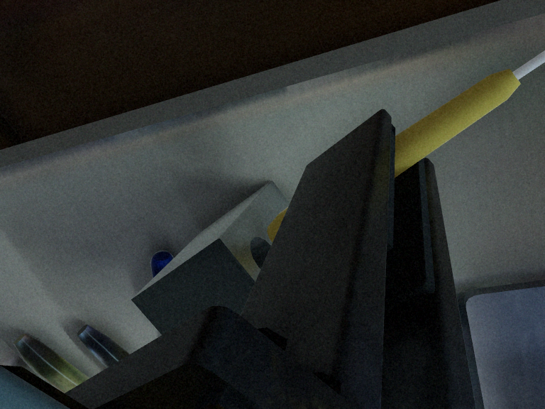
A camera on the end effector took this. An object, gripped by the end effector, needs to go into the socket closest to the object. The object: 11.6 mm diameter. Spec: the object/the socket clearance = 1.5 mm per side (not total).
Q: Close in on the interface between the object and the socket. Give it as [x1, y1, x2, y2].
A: [180, 190, 300, 310]
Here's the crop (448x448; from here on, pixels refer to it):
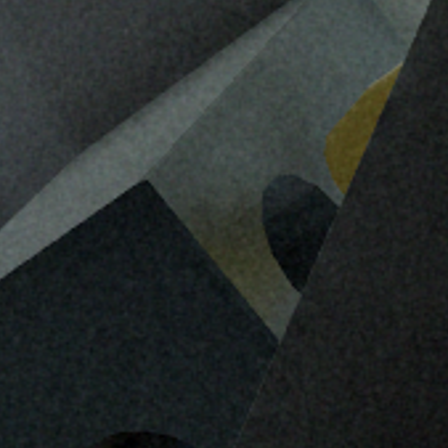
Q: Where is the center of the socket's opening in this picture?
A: (317, 245)
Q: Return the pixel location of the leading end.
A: (347, 178)
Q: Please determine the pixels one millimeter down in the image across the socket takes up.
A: 11.1
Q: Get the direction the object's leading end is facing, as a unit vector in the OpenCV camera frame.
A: [-0.67, 0.49, 0.55]
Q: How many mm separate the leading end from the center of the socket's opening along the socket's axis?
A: 4 mm
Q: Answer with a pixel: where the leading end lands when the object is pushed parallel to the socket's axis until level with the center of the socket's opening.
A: (314, 199)
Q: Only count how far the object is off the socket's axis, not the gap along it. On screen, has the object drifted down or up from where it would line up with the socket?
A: Up
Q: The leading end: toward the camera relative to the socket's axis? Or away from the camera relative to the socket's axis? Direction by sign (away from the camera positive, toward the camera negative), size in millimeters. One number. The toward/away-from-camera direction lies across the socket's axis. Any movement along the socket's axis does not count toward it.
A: +4
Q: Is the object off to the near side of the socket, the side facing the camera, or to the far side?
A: far
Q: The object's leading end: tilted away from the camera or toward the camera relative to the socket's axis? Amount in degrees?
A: Away, 7 degrees
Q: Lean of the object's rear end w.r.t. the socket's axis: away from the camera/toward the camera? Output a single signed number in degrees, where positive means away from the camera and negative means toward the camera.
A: -7
